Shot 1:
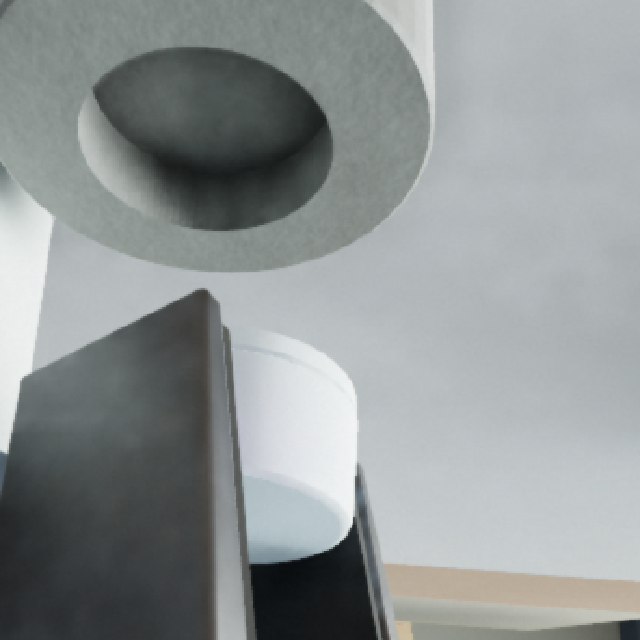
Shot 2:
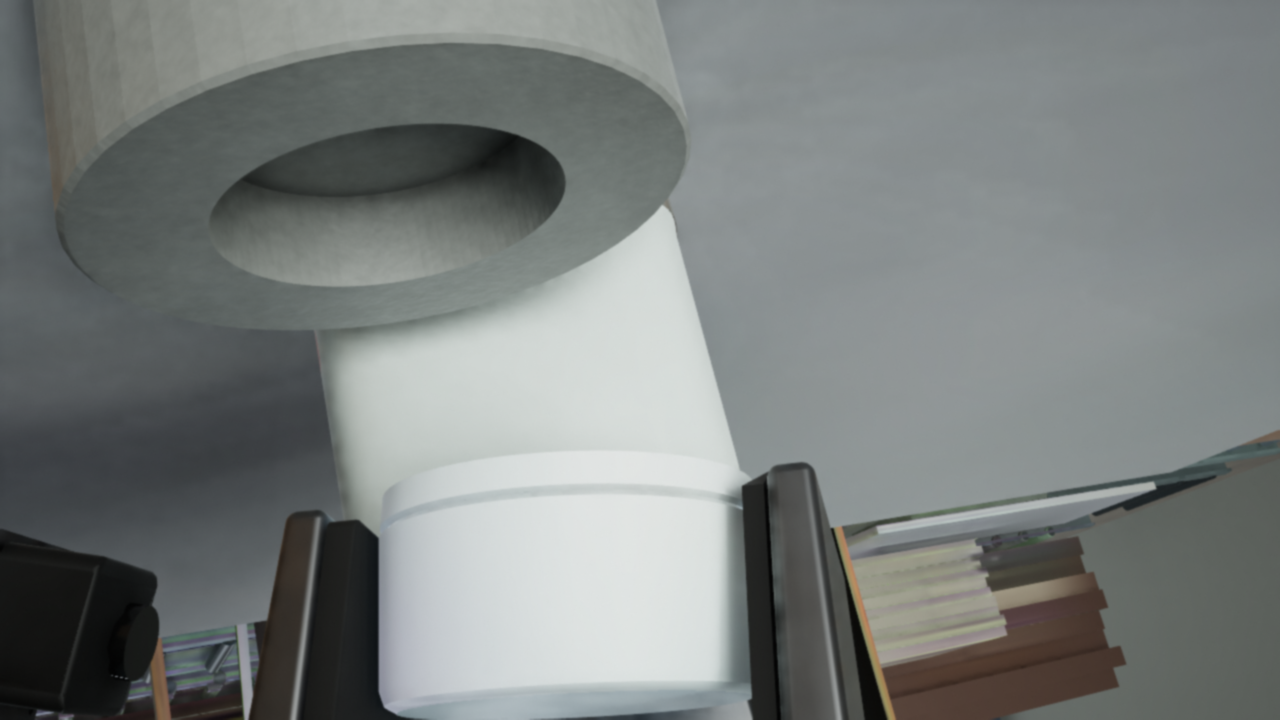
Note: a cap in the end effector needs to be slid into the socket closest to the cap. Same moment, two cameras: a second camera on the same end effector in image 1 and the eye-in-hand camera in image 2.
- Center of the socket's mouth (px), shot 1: (206, 154)
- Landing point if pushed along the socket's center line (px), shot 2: (501, 180)
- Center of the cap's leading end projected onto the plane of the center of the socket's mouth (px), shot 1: (247, 202)

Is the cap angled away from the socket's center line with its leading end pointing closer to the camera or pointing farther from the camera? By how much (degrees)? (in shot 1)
10° farther

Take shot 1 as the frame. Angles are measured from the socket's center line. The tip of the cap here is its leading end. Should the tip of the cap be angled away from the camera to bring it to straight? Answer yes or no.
no
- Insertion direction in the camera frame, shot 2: [-0.22, -0.93, 0.29]
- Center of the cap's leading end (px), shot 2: (569, 497)
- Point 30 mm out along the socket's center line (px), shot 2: (441, 473)

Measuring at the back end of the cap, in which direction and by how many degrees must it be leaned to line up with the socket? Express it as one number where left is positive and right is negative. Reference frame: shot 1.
-3°

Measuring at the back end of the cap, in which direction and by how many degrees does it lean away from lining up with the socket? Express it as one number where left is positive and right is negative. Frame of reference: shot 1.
+3°
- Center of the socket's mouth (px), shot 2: (392, 214)

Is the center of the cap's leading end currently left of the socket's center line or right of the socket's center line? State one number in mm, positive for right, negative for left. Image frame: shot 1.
7.3
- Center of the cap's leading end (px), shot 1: (234, 400)
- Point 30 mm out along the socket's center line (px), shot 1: (190, 329)

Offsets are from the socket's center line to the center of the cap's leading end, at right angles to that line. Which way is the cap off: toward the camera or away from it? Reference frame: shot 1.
Away from the camera, 10.5 mm.

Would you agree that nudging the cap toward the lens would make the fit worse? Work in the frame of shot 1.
No
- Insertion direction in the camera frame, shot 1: [0.06, -0.95, 0.29]

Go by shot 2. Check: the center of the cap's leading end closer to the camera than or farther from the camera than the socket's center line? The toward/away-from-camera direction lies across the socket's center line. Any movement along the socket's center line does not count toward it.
Closer

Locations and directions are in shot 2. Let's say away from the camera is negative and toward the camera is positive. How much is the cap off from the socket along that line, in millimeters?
+3.4 mm

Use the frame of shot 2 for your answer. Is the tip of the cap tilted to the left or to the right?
The tip is tilted to the right.
